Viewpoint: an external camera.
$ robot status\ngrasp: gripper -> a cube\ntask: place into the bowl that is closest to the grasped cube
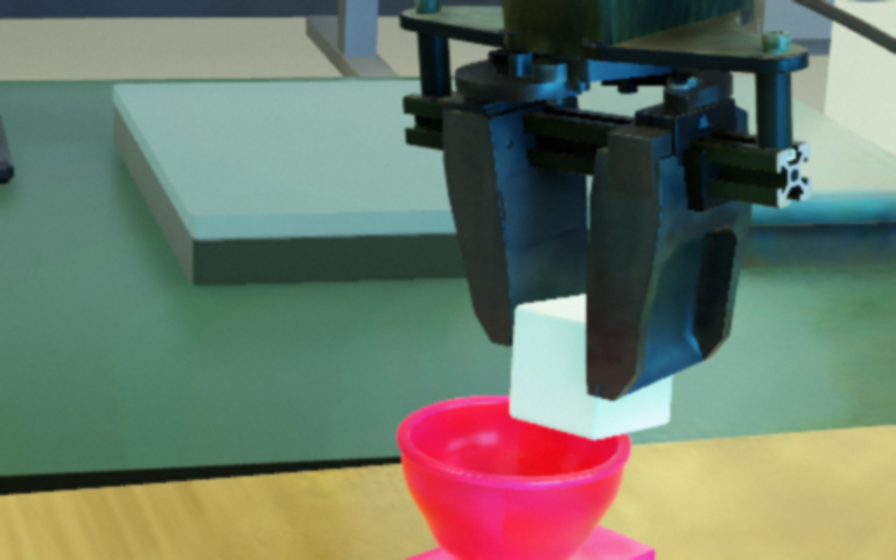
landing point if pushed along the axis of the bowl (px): [588, 436]
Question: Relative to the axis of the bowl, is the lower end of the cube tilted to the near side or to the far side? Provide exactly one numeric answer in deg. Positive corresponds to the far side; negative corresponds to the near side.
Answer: -7.1
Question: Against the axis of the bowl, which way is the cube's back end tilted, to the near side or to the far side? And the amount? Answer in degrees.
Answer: far side, 7.1°
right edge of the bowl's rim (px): [619, 442]
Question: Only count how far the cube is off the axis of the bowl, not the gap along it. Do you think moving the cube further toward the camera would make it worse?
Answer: No
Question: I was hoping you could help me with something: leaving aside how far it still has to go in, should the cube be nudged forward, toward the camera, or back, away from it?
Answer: forward
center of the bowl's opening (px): [514, 436]
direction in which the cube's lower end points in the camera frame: [-0.05, 0.98, 0.18]
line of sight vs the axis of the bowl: 68.7°
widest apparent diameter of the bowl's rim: 210 px
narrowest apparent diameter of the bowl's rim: 76 px
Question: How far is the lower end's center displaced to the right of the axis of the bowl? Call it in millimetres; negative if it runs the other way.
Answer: +14.8
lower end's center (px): [589, 421]
